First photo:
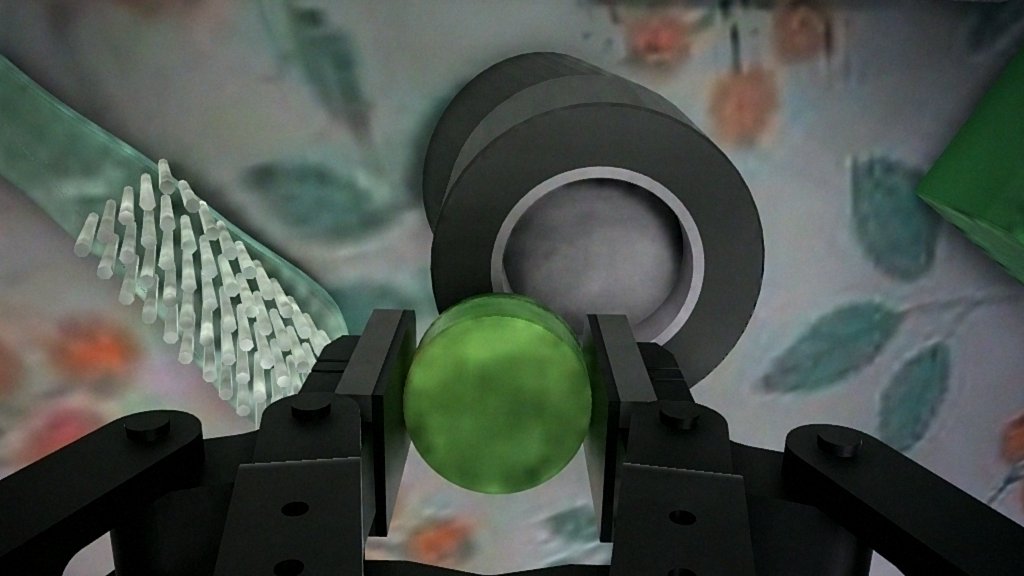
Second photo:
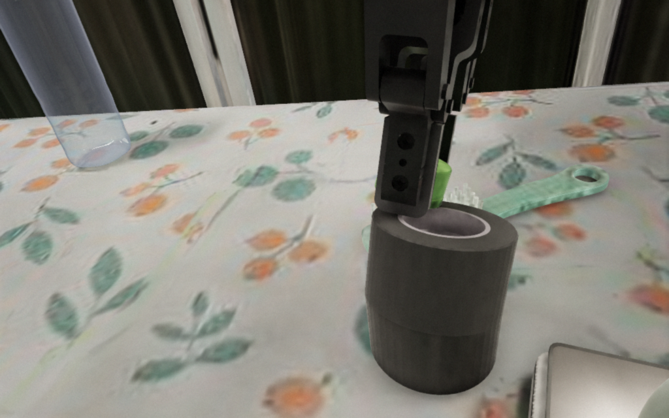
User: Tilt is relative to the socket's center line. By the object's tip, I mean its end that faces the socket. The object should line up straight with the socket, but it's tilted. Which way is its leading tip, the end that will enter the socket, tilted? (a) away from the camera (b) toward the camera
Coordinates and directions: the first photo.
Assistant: a

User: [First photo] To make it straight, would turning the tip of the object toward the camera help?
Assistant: Yes

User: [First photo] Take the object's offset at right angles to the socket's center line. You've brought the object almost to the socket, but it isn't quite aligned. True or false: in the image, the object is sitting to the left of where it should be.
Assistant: True

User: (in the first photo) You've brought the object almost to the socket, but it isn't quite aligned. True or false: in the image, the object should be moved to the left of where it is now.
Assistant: False

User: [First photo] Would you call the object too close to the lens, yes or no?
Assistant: No
